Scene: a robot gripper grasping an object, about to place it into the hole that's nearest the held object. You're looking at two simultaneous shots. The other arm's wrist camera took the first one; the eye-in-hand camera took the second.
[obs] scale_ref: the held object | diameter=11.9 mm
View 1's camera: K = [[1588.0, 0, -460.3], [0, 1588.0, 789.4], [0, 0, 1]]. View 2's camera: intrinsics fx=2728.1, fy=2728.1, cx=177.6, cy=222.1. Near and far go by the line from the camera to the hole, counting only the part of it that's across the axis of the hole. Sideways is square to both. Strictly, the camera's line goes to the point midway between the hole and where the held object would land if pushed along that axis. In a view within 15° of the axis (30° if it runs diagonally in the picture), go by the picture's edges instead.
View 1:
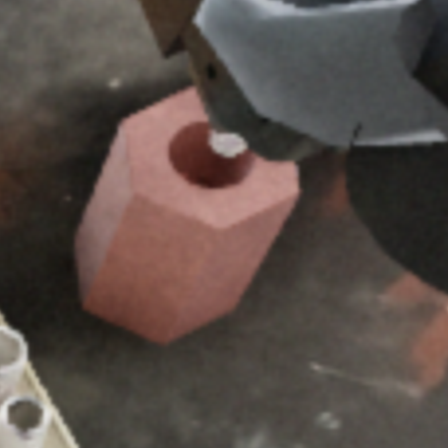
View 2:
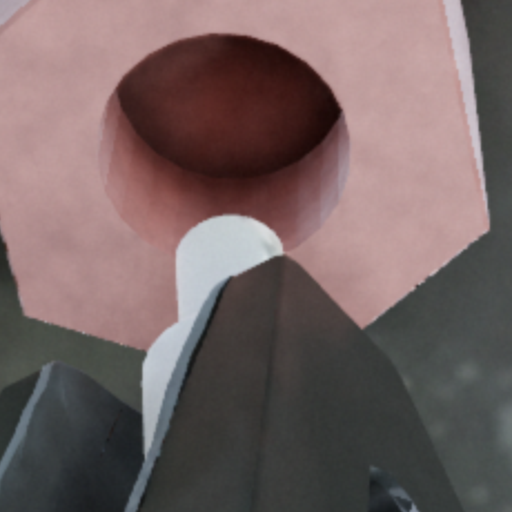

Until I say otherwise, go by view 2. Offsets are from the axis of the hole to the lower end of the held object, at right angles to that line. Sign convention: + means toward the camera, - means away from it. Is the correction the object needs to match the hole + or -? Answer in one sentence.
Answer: The correction is +.

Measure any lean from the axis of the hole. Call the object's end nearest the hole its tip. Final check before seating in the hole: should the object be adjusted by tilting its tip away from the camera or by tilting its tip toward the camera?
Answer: It should be adjusted by tilting its tip 15.8° away from the camera.

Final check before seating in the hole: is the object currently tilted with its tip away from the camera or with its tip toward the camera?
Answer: It is tilted with its tip 15.8° toward the camera.

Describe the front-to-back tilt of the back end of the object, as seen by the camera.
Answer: Leaning away from the camera

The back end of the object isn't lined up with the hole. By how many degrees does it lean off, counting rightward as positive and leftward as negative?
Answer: +6.1°

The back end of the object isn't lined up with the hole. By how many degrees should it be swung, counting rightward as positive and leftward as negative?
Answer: -6.1°

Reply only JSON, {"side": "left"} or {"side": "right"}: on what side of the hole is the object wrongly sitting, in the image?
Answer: {"side": "right"}

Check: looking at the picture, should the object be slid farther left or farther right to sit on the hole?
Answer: Farther left
